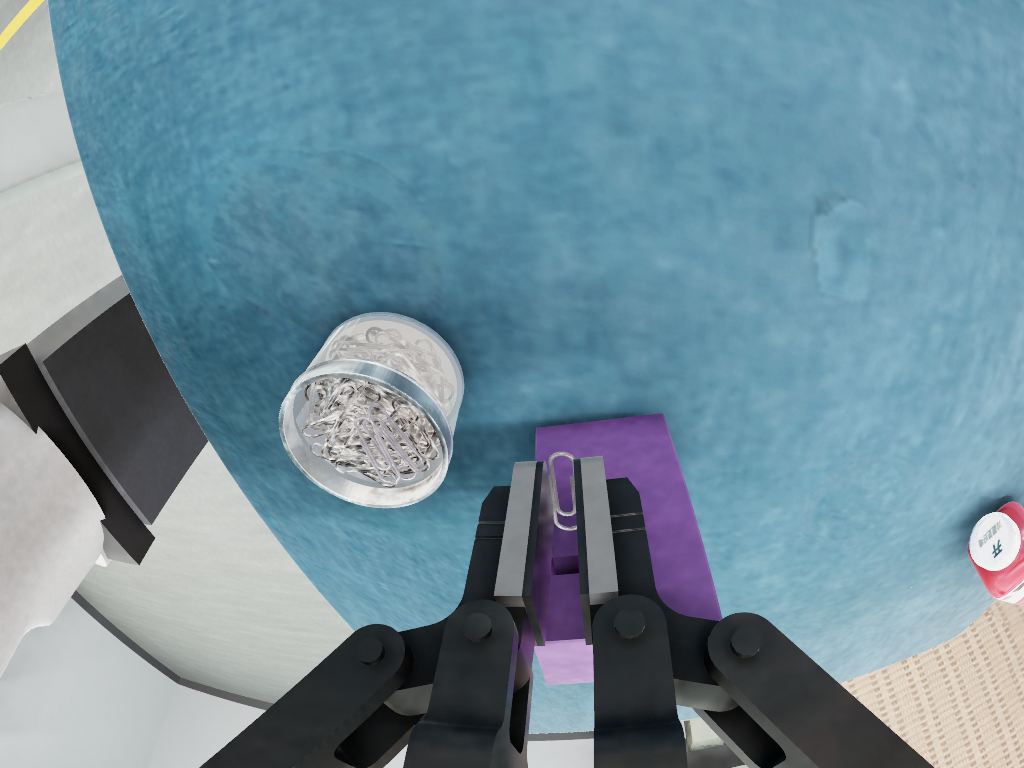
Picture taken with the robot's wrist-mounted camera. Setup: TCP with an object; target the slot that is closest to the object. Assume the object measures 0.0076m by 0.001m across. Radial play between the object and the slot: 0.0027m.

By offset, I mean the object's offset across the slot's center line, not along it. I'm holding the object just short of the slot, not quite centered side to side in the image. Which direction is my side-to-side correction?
Leftward.
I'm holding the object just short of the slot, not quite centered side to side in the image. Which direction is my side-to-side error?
Rightward.
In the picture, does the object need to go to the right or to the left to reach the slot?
It needs to go to the left.
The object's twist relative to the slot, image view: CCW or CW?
CW
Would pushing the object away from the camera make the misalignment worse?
Yes
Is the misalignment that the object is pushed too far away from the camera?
Yes
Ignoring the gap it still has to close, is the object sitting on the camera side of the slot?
No
